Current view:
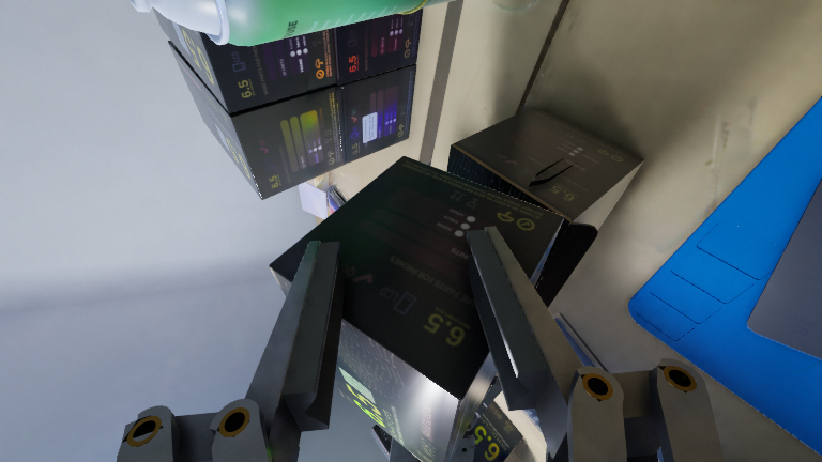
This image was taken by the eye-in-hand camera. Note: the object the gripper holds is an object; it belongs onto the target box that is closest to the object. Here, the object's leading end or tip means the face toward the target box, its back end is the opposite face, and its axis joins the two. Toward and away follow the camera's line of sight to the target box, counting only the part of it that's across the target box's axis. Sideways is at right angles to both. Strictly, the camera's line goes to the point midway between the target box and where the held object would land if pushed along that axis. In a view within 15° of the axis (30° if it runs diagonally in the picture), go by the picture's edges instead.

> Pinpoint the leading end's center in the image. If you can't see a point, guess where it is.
(462, 277)
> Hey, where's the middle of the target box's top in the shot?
(477, 263)
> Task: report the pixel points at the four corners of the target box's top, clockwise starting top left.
(450, 144), (572, 223), (498, 351), (429, 283)
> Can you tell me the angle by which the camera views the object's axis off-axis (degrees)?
57.4°
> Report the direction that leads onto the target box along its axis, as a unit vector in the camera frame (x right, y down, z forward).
[0.77, -0.45, 0.46]
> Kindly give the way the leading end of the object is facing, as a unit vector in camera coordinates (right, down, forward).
[0.57, -0.61, 0.55]
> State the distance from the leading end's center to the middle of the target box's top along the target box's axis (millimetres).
29 mm
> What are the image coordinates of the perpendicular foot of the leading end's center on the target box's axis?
(452, 282)
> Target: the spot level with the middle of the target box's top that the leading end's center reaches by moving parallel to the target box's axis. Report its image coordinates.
(488, 257)
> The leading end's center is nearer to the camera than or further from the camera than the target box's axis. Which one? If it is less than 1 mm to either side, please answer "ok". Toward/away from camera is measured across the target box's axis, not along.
Nearer
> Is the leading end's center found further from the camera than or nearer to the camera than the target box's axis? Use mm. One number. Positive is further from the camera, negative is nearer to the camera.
-17
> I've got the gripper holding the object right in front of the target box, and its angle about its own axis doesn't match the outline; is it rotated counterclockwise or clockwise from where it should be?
It's rotated 3.5° counterclockwise from where it should be.
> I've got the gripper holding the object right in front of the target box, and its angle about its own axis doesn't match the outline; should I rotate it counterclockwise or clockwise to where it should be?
Rotate it 3.5° clockwise.
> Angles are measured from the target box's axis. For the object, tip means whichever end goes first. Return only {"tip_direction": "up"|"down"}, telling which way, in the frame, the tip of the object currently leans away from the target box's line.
{"tip_direction": "up"}
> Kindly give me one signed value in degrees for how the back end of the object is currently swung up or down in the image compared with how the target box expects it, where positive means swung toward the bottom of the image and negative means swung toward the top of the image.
+14.8°
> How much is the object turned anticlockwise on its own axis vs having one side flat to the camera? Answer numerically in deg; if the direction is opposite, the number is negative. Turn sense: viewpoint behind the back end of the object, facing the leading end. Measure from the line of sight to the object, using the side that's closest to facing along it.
+15.4
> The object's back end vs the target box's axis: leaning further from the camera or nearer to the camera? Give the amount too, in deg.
Nearer, 3.7°
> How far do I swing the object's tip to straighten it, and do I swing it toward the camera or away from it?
3.7°, toward the camera
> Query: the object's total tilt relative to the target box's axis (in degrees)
15.2°
